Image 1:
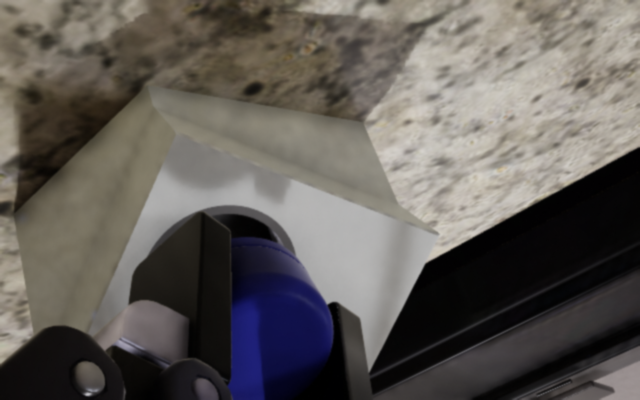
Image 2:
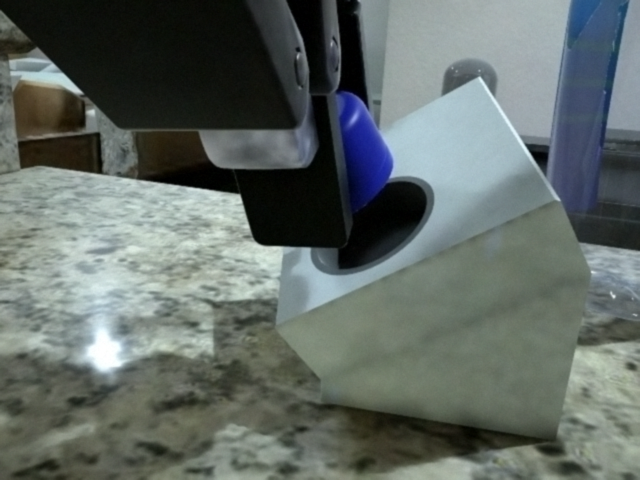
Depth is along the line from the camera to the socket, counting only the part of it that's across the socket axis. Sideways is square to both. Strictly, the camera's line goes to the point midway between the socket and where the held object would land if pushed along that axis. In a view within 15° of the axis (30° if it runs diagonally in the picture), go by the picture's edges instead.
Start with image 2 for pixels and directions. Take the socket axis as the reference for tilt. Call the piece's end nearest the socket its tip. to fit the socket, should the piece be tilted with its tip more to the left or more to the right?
right
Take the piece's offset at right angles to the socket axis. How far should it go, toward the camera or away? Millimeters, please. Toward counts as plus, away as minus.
-1.0 mm
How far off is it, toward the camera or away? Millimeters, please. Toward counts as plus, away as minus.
+1.0 mm
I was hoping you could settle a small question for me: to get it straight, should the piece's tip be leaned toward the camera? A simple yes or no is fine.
Yes
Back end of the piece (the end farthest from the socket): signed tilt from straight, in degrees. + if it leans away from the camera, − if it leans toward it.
-3°
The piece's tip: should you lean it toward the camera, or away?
toward
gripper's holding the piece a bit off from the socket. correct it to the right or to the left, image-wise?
to the right
